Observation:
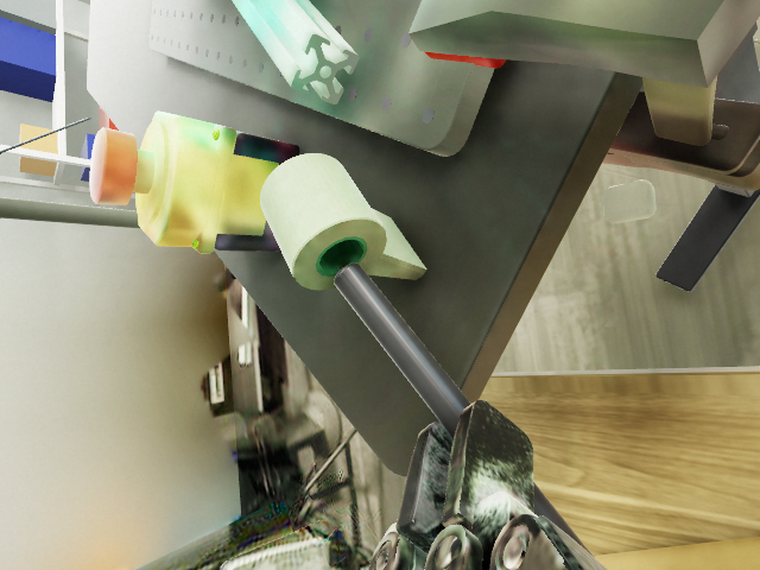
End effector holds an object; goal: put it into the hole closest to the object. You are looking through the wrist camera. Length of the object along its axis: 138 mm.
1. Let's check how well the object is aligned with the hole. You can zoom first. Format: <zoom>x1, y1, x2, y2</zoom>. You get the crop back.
<zoom>270, 200, 430, 360</zoom>
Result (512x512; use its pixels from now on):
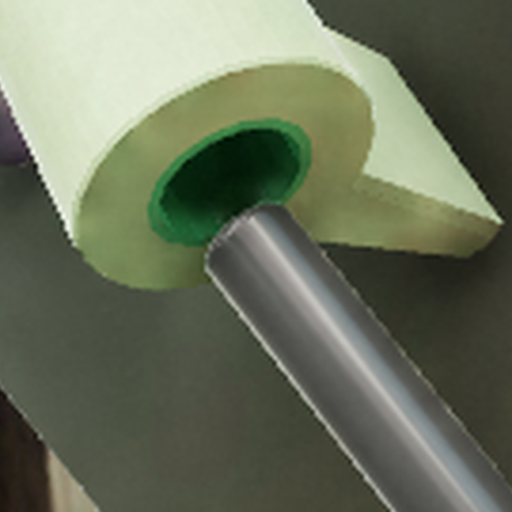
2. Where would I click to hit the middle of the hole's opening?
(231, 184)
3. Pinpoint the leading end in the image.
(239, 228)
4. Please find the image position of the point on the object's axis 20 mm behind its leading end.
(350, 370)
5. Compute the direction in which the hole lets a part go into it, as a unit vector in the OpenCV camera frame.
[-0.45, -0.75, 0.48]
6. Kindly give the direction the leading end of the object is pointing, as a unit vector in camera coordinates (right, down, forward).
[-0.61, -0.75, 0.25]
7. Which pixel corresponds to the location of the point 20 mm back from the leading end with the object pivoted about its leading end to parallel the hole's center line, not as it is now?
(320, 373)
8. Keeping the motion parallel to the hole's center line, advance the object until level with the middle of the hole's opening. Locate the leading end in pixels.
(229, 211)
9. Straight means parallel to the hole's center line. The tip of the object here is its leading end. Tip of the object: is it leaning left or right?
Left.
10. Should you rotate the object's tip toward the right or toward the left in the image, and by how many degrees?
Toward the right, 8°
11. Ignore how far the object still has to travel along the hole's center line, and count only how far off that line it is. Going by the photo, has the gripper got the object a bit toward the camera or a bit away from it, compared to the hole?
A bit away from the camera, 4 mm.
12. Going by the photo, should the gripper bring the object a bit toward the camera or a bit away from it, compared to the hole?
A bit toward the camera, 4 mm.
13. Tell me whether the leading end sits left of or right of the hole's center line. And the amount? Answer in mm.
2 mm left
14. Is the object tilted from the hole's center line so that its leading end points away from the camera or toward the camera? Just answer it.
Toward
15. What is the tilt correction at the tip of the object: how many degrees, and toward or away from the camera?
13° away from the camera
